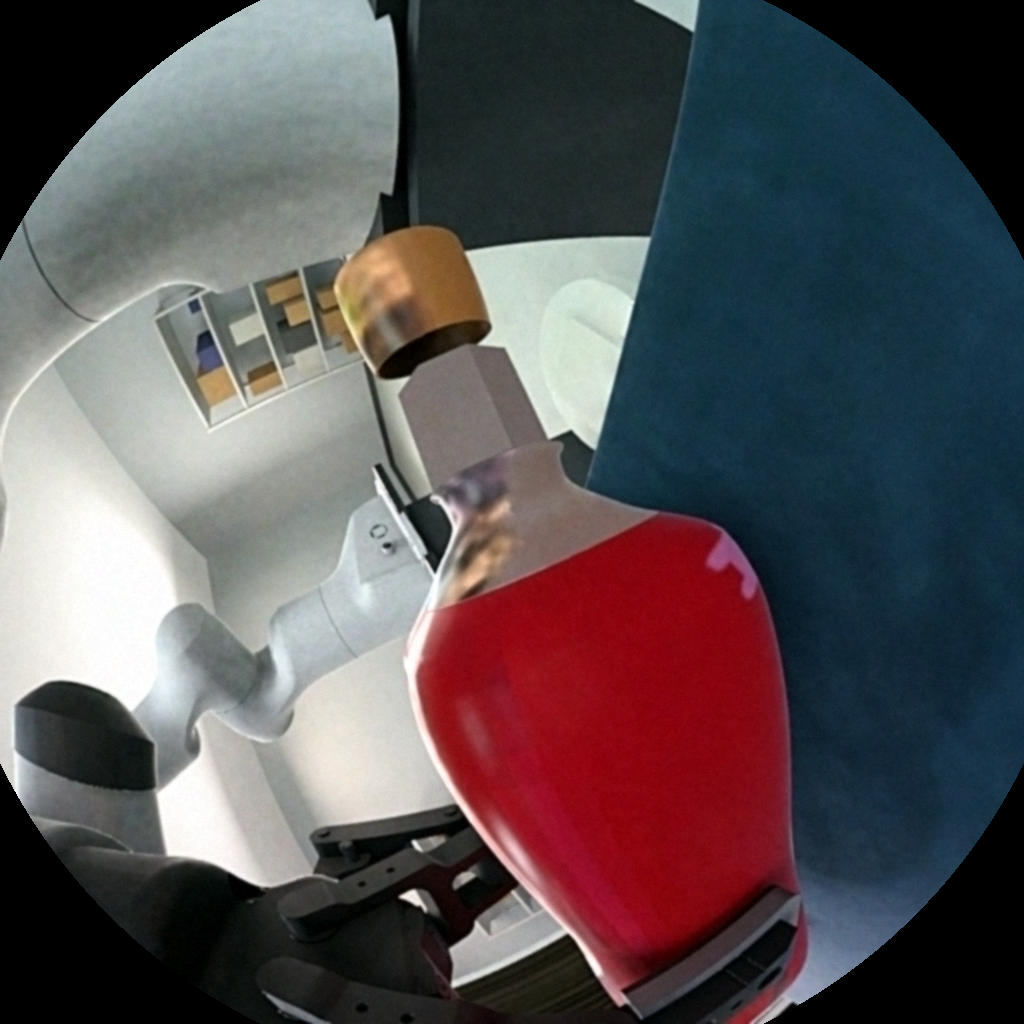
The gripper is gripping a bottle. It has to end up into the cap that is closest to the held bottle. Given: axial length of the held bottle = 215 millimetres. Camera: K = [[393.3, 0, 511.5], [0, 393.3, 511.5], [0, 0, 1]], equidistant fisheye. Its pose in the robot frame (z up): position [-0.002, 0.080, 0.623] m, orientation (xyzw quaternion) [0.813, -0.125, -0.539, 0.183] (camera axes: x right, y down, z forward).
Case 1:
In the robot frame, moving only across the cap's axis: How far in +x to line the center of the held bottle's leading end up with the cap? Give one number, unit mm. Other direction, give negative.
-3.8

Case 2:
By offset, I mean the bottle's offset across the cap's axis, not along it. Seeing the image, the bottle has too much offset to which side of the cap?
The right

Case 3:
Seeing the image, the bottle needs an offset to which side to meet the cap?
The left

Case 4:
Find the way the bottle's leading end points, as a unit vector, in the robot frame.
[-0.24, 0.96, -0.11]

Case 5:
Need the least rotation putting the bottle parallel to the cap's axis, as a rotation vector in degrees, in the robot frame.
[6, 0, -14]

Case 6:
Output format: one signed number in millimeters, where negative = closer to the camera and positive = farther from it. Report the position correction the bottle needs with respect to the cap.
3.4

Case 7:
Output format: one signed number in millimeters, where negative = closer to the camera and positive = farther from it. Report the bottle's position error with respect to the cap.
-3.4

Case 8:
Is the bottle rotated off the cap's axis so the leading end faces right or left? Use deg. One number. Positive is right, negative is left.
1.1

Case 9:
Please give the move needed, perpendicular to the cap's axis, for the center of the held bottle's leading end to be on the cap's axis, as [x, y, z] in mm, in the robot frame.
[-3.8, 0.0, 0.5]

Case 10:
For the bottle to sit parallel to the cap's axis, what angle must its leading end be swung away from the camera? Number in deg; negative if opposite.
-15.5

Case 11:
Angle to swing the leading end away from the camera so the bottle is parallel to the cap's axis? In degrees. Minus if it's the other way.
-15.5
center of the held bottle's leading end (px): (455, 379)
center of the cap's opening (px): (433, 351)
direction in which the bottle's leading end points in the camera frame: [-0.39, -0.92, 0.11]
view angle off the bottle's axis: 62.9°
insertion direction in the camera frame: [-0.40, -0.90, -0.16]
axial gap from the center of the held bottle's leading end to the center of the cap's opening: 8.6 mm
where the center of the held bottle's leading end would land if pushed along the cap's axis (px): (439, 344)
